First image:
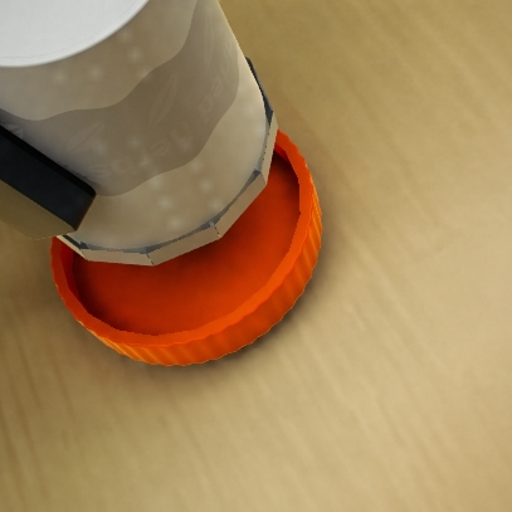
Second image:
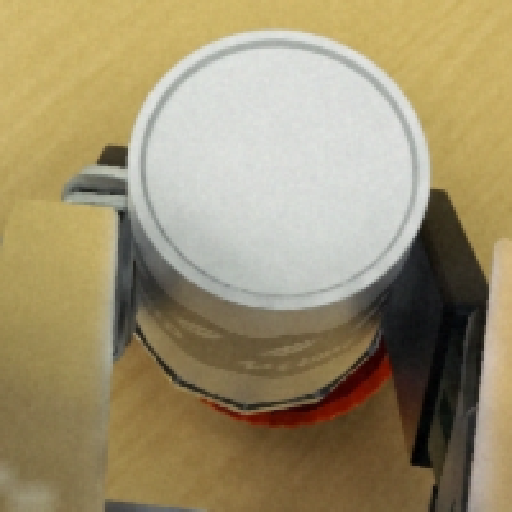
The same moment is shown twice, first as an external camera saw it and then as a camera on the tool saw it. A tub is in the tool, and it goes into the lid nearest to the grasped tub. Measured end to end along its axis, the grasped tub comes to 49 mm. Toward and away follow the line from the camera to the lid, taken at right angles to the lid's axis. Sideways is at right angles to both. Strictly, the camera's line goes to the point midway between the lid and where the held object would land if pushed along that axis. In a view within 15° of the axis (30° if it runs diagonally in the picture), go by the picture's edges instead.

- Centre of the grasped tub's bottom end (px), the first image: (149, 149)
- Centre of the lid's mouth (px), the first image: (176, 219)
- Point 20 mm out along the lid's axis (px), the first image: (135, 158)
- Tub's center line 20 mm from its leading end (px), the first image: (113, 82)
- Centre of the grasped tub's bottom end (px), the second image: (259, 273)
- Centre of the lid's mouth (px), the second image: (283, 279)
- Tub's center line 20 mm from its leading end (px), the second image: (266, 235)
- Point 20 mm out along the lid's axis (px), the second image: (289, 260)
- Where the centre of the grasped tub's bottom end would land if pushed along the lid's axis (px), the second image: (257, 286)
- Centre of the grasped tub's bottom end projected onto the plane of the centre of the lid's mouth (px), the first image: (180, 196)

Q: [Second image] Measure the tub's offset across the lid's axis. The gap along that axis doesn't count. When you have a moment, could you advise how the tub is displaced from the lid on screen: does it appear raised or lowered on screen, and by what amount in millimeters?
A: Lowered, 1 mm

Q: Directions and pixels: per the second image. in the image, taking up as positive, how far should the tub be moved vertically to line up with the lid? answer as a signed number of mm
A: +1 mm

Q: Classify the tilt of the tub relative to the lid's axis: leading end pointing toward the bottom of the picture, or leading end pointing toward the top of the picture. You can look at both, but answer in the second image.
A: Down

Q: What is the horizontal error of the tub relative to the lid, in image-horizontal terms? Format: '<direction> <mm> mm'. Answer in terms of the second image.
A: left 5 mm

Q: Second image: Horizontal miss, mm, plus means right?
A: -5 mm
